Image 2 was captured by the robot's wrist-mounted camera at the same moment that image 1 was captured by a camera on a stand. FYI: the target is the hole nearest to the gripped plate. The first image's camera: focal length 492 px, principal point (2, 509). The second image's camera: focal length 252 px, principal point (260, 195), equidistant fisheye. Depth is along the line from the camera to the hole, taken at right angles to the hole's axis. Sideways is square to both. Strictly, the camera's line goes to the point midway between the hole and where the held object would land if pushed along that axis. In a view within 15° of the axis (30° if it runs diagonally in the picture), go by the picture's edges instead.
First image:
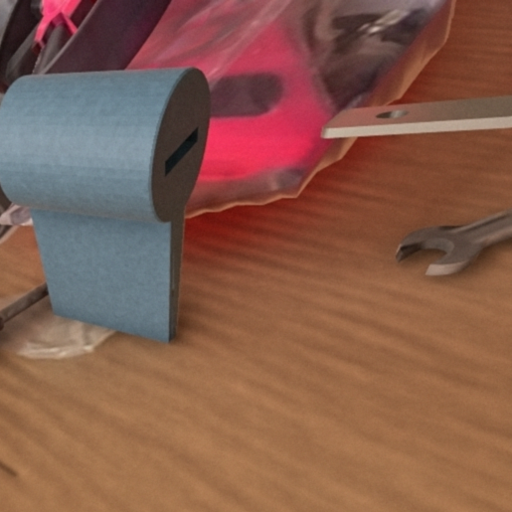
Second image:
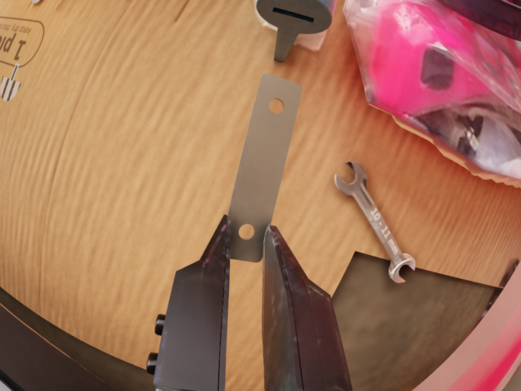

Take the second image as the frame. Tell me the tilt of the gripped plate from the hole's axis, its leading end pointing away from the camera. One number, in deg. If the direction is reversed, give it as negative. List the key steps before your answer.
If it were straight, the gripped plate would be seen about 71° from end-on
It's seen about 67° from end-on
Its rear end leans 71 - 67 = 4° closer to the camera, so its leading end points farther from the camera
So: +4

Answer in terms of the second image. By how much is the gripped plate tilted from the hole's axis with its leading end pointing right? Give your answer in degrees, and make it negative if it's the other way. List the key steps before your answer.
Leading end at (282, 79)
50 mm back along its center line: (250, 212)
If it were straight, that would be at (248, 210)
The difference has a component of 2.6 px right
At about 2.78 px/mm, that's 2.6 / 2.78 = 0.9 mm
Its rear end leans asin(0.9 / 50) = 1° that way, so its leading end points left
So: -1

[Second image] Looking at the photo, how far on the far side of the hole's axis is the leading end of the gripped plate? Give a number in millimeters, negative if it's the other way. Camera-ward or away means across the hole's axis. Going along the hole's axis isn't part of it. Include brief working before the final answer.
The second image: leading end at (282, 79), hole at (293, 14)
The first image: leading end at (331, 123), hole at (181, 151)
Let g be the gap along the axis, d the offset away from the second image's camera, and s the offset to the right in the second image
s ≈ 2.6 mm
In the second image it looks 24.5 mm out along the axis: 0.83 g + 0.55 d - 0.01 s = 24.5
In the first image it looks -5.8 mm across the axis (down is positive): 0.89 d - 0.46 s = -5.8
Solving: g = 33.0 mm, d = -5.2 mm
So: -5.2

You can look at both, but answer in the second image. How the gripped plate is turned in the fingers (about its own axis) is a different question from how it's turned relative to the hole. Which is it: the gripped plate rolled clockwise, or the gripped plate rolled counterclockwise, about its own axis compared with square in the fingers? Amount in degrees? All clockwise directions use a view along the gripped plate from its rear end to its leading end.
4° clockwise

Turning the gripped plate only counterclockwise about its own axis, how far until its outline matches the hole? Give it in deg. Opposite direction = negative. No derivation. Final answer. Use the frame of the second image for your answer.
+11
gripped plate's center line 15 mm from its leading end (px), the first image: (414, 117)
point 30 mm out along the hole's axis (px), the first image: (306, 155)
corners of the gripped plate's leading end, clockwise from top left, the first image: (320, 129), (343, 109), (341, 118), (318, 138)
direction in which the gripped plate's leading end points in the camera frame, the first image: [-0.76, -0.35, 0.55]
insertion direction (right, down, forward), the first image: [-0.77, -0.40, 0.50]
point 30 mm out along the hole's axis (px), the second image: (276, 75)
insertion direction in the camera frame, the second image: [0.25, -0.96, -0.14]
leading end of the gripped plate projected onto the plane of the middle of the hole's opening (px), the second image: (301, 9)
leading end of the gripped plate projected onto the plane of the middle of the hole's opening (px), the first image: (187, 122)
